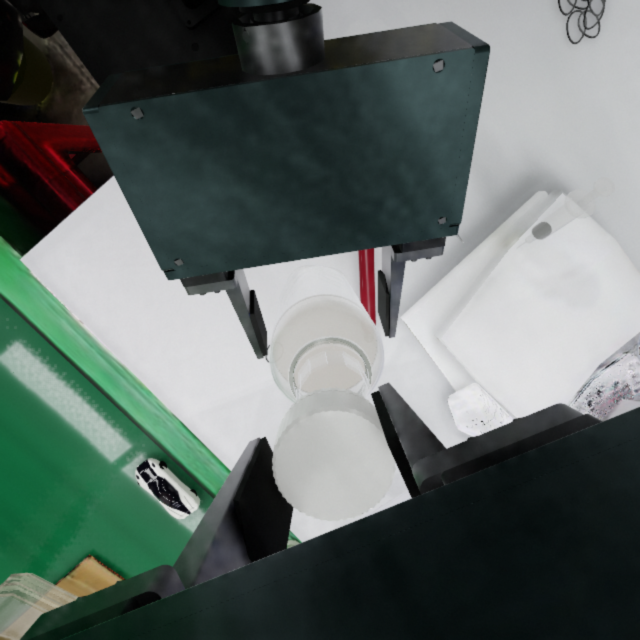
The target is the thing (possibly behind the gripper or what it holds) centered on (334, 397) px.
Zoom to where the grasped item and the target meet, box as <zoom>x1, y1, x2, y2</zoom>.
<zoom>200, 330, 440, 570</zoom>
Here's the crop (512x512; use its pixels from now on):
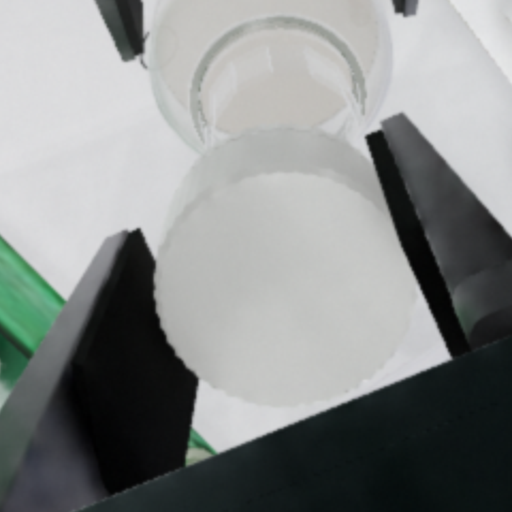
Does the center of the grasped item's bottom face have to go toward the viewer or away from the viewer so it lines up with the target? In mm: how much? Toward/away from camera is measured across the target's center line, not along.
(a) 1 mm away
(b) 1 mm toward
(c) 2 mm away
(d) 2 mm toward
c
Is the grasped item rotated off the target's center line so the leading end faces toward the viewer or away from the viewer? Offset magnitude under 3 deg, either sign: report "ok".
away
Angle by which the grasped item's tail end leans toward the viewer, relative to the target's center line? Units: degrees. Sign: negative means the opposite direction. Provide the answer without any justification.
7
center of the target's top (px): (286, 144)
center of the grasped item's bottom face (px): (282, 233)
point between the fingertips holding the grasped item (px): (282, 244)
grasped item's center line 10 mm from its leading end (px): (284, 263)
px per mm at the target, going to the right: 4.9
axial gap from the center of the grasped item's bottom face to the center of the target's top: 34 mm
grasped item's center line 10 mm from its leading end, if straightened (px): (287, 269)
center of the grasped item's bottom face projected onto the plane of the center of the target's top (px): (269, 139)
